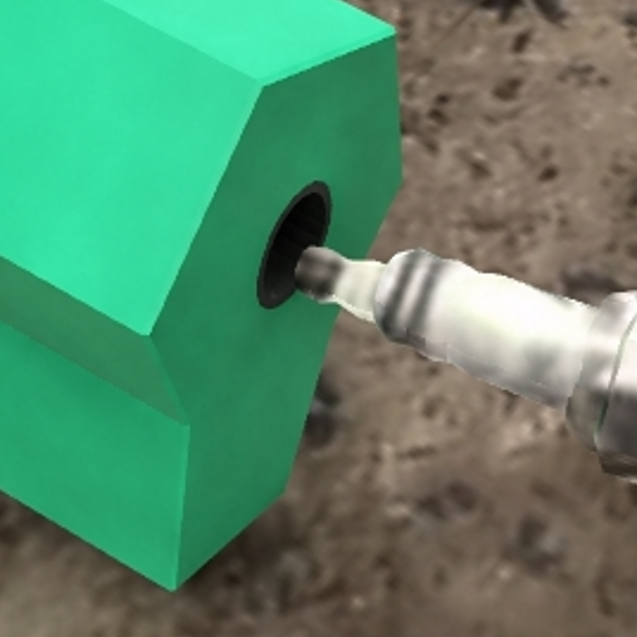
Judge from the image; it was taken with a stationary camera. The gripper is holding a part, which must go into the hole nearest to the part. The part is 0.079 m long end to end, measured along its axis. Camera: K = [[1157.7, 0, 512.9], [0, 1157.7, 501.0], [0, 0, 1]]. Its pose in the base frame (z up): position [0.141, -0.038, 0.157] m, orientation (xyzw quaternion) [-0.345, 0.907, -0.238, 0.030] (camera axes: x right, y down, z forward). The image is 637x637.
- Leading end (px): [305, 269]
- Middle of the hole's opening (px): [295, 246]
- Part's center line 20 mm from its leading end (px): [465, 320]
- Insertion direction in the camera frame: [-0.87, -0.48, 0.14]
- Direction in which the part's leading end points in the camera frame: [-0.92, -0.32, 0.22]
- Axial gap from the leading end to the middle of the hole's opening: 3 mm
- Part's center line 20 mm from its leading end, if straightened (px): [456, 350]
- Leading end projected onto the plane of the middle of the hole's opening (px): [285, 258]

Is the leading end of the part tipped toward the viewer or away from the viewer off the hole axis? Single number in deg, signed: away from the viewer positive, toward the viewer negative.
4

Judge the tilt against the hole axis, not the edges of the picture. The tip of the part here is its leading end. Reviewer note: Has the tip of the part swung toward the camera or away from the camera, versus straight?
The tip has swung 4° away from the camera.

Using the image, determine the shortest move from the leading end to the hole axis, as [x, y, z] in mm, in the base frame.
[0.3, -1.8, 0.3]

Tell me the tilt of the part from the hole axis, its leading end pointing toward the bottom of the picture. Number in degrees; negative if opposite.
10

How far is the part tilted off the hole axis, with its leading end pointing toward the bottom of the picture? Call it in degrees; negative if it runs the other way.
10

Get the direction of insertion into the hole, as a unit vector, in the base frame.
[0.98, 0.19, 0.00]
